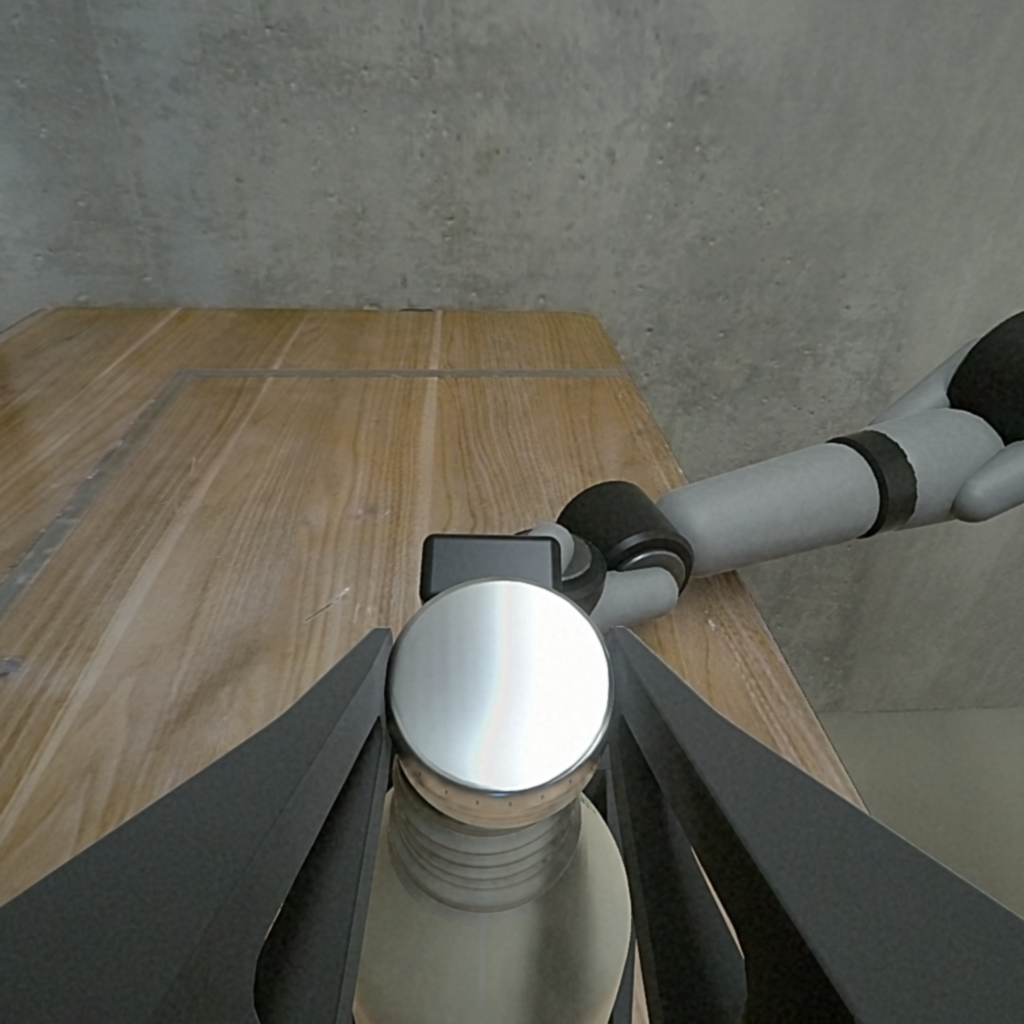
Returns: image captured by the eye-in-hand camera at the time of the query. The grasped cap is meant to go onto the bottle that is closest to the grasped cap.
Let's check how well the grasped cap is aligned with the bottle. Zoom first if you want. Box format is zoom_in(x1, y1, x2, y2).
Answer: zoom_in(300, 580, 630, 910)
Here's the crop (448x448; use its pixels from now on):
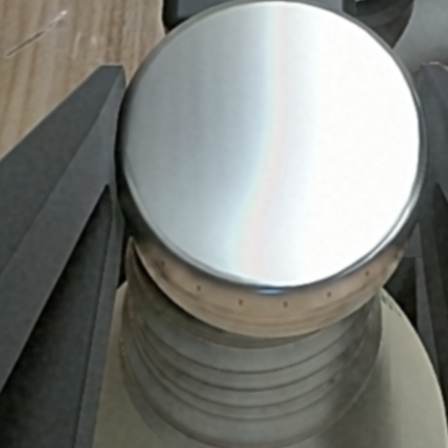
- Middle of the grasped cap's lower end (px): (271, 179)
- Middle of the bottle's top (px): (254, 221)
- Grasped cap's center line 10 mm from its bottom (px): (272, 150)
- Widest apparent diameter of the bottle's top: 246 px
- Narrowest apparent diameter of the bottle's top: 208 px
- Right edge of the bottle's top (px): (376, 223)
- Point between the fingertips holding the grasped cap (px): (272, 101)
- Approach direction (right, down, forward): [-0.03, 0.83, 0.56]
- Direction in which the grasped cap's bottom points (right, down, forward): [-0.02, 0.60, 0.80]
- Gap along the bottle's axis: 7 mm
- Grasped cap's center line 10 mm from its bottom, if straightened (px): (273, 126)
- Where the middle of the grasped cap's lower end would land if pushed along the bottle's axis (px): (270, 215)
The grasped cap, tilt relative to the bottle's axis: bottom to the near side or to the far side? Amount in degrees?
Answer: 19.4 degrees to the far side
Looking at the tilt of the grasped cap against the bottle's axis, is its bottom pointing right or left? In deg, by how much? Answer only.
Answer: 0.7 degrees right
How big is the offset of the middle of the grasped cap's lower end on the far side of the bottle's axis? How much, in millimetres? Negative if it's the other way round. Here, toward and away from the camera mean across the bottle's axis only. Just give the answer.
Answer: +1
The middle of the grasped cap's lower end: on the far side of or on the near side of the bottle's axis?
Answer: Far side
